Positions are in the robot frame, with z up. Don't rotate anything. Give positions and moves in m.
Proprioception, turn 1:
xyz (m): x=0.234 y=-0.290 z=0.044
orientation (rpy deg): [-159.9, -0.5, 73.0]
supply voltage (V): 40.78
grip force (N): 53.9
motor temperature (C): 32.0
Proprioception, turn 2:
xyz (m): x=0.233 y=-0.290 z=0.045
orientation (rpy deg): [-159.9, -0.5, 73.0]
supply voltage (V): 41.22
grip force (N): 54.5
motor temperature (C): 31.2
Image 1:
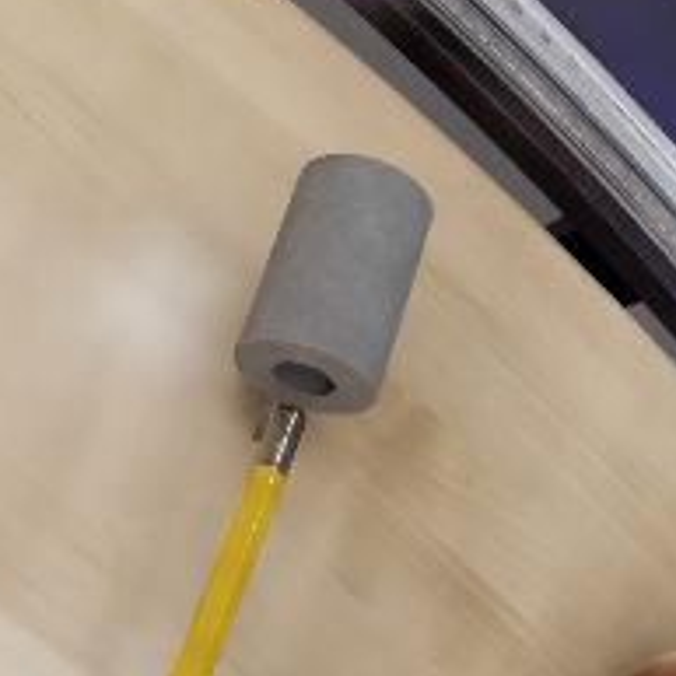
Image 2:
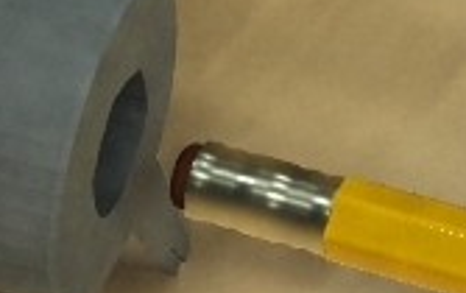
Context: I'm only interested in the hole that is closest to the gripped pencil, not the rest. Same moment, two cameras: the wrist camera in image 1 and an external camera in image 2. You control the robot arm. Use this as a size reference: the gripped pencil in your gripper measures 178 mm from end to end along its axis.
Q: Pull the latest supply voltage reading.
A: 41.22 V

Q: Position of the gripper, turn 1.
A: x=0.234 y=-0.290 z=0.044

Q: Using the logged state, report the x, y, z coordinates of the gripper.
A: x=0.233 y=-0.290 z=0.045
